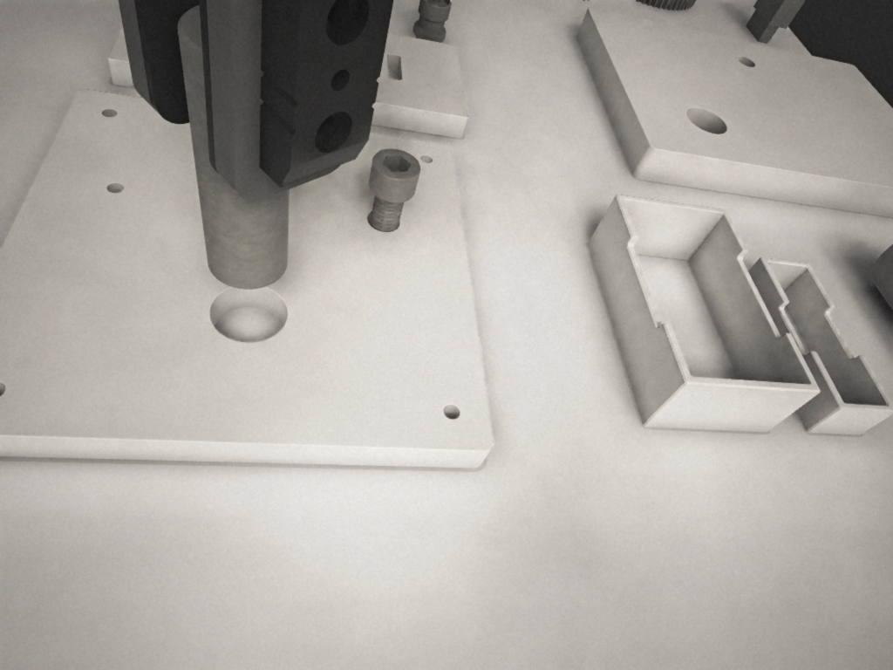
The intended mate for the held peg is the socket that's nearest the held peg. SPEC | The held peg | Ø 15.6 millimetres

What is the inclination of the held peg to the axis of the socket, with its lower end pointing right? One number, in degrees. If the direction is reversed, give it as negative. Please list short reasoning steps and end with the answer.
Lower end at [248, 261]
10 mm back along its center line: [246, 226]
If it were straight, that would be at [247, 225]
The difference has a component of 1.0 px left
At about 5.47 px/mm, that's 1.0 / 5.47 = 0.2 mm
Its back end leans asin(0.2 / 10) = 1° that way, so its lower end points right
=> 1
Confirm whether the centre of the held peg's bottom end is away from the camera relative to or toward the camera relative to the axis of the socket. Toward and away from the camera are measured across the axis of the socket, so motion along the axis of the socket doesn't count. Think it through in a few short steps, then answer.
Lower end at [248, 261], socket at [249, 311]
Gap along the axis ≈ 18.5 mm
Pushed straight in, it lands at [249, 317]
Its miss has a component of 5.6 px toward the camera
Scale that way ≈ 3.43 px/mm
Offset = 5.6 / 3.43 = 1.6 mm
=> Toward
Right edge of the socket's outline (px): [287, 311]
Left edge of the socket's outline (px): [209, 312]
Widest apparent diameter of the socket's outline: 77 px
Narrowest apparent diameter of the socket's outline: 57 px
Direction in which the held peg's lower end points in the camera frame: [-0.22, 0.58, 0.78]
